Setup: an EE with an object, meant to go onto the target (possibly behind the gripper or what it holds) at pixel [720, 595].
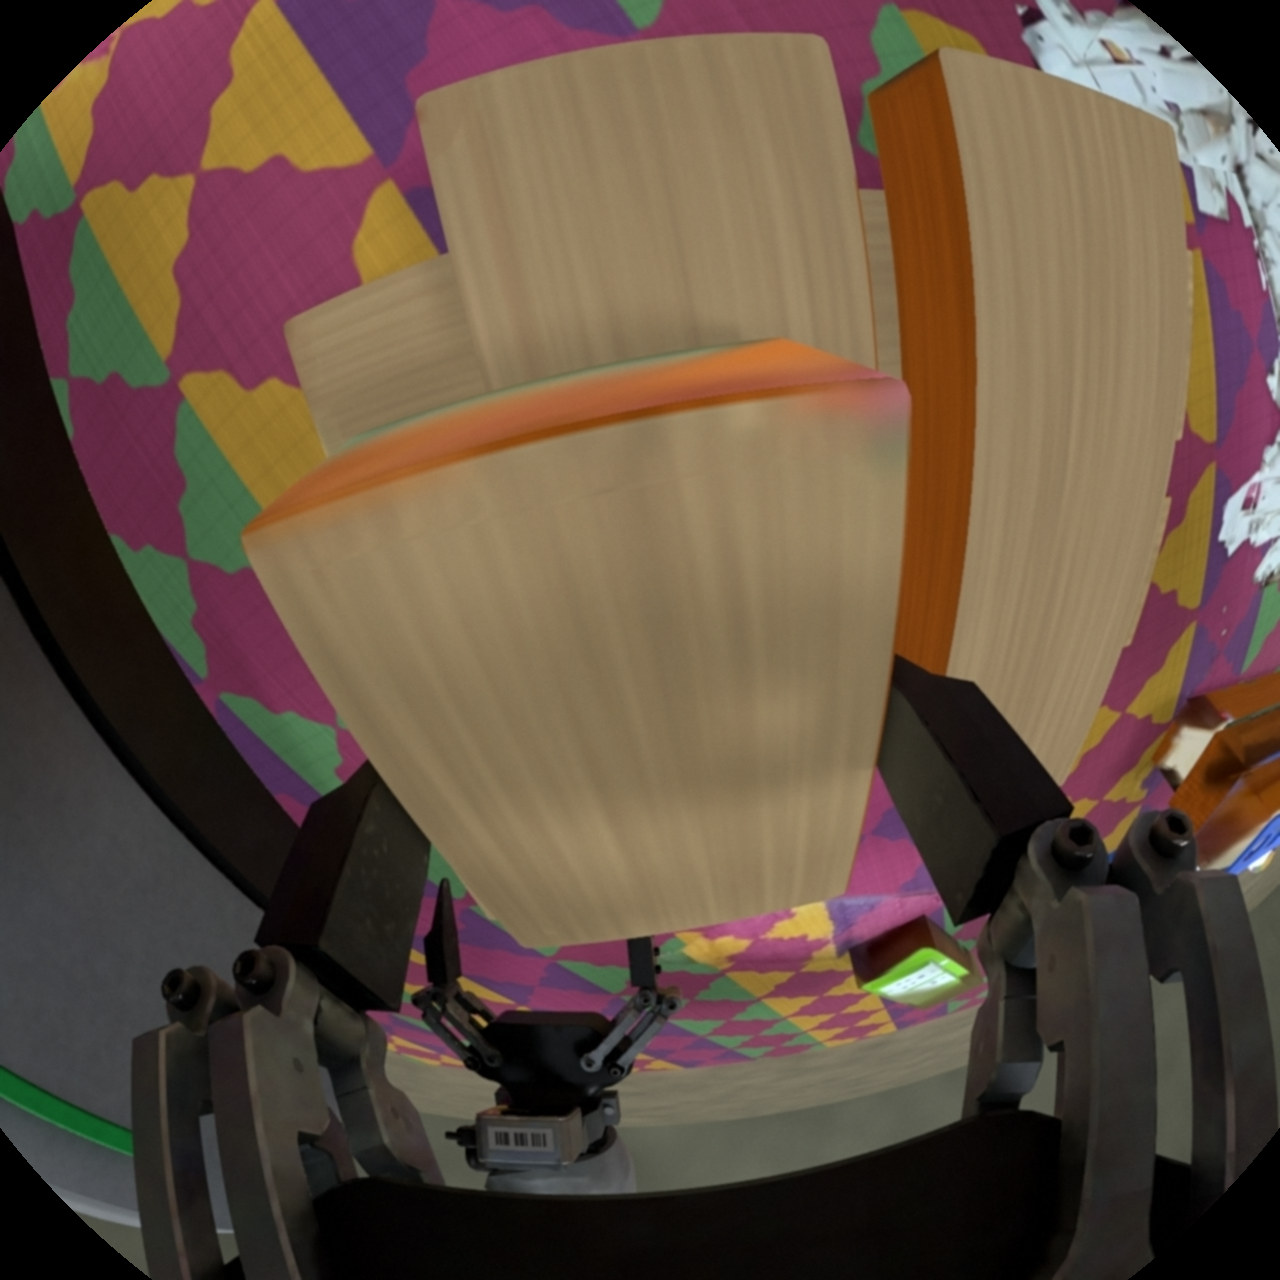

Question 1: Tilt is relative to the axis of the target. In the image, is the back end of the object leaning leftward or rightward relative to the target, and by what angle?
Rightward, 3.1°

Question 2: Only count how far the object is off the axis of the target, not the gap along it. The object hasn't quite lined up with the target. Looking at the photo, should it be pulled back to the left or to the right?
It should be pulled back to the right.
